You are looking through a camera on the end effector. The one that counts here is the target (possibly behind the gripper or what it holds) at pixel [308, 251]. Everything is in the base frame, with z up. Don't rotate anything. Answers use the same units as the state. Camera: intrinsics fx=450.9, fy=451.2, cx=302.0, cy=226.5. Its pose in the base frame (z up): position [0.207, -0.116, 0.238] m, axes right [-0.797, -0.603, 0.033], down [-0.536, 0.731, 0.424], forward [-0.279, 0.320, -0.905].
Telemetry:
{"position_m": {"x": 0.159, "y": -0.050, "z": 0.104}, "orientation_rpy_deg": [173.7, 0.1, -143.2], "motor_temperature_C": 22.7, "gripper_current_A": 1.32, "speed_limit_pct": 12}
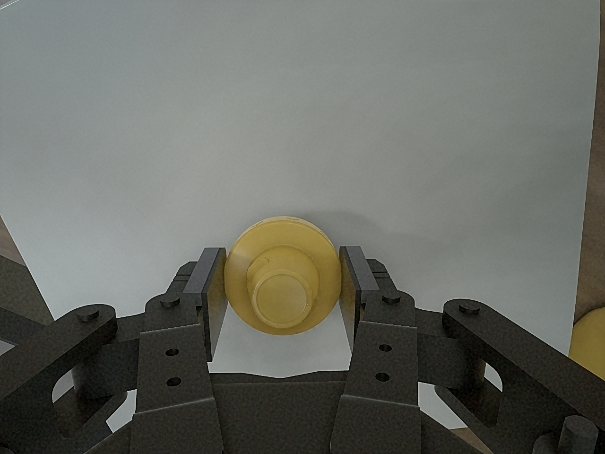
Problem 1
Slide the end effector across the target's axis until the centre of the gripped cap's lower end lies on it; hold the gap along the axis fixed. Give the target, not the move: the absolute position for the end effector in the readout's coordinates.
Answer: {"x": 0.152, "y": -0.057, "z": 0.104}
